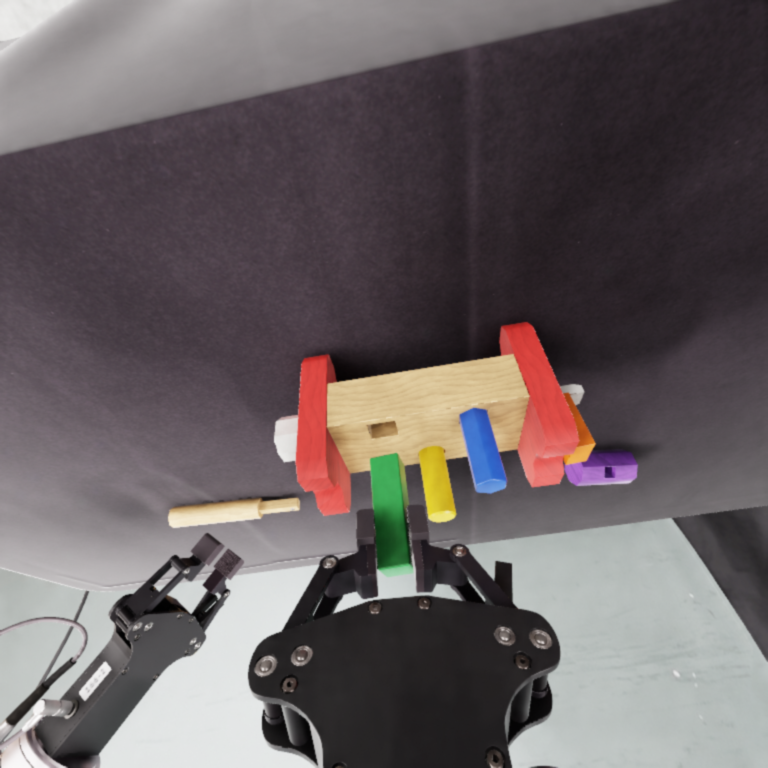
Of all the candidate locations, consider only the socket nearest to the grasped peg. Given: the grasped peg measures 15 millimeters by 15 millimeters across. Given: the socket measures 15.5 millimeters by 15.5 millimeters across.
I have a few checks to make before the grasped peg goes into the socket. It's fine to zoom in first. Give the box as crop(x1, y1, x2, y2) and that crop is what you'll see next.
crop(270, 380, 450, 560)
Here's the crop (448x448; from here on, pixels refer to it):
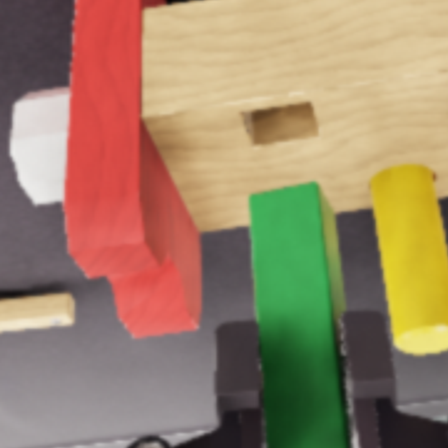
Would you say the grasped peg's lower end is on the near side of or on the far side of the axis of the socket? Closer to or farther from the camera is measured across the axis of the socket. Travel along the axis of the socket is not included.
near side
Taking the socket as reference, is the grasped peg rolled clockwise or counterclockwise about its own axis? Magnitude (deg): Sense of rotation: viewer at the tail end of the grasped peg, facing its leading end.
counterclockwise, 7°
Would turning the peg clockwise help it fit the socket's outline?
Yes.
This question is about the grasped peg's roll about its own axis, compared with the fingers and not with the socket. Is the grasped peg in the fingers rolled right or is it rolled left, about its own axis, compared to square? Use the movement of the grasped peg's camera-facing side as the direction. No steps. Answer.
left
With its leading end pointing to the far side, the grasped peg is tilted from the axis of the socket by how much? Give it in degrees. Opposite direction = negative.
+1
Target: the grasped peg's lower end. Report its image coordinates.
(291, 201)
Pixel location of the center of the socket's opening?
(282, 125)
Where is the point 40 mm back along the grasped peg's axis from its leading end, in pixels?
(310, 396)
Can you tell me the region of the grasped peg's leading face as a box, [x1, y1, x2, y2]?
[246, 177, 334, 223]
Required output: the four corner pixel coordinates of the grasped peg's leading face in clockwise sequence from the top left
(246, 192), (317, 177), (334, 210), (267, 223)
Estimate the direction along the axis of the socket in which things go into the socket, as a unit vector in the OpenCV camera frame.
[-0.08, -0.78, 0.62]
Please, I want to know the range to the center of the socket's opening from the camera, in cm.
22.5 cm
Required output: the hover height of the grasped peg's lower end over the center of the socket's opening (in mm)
20.0 mm
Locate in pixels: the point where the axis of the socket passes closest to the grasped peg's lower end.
(289, 206)
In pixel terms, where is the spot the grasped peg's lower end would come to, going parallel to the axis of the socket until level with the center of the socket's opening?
(283, 120)
